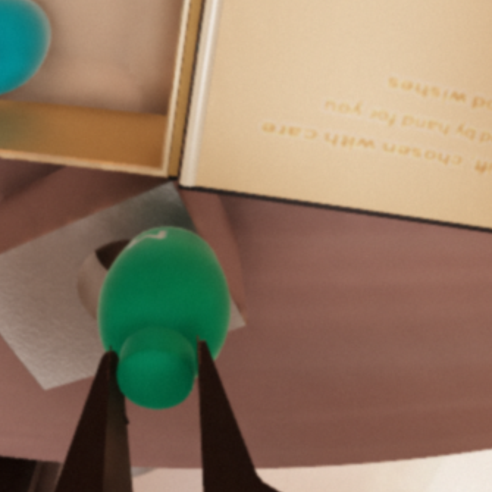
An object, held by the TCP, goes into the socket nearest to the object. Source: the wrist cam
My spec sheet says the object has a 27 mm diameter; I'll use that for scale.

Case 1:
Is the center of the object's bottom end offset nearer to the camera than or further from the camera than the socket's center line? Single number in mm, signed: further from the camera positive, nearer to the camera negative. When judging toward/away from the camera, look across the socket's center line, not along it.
-14
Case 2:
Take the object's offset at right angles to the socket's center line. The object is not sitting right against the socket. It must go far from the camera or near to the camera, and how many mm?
Far from the camera, by 14 mm.
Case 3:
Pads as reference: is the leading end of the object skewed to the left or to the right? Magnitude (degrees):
right, 2.5 degrees
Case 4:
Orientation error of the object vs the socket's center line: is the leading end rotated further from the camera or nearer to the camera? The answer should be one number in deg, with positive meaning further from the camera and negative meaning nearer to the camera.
5.7
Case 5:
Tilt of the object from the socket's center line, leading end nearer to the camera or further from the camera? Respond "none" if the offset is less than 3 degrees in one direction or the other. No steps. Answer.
further
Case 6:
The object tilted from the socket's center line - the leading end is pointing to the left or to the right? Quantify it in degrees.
right, 1.7 degrees
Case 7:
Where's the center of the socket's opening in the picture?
[135, 290]
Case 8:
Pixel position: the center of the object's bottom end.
[169, 271]
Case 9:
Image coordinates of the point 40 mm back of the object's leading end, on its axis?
[155, 378]
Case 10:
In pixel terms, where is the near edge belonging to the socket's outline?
[140, 239]
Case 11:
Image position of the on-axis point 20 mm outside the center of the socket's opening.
[126, 340]
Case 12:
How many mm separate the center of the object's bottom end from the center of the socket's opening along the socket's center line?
10 mm
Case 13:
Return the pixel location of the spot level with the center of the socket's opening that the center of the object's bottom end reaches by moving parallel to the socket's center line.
[171, 248]
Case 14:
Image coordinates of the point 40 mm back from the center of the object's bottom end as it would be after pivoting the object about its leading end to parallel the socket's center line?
[159, 396]
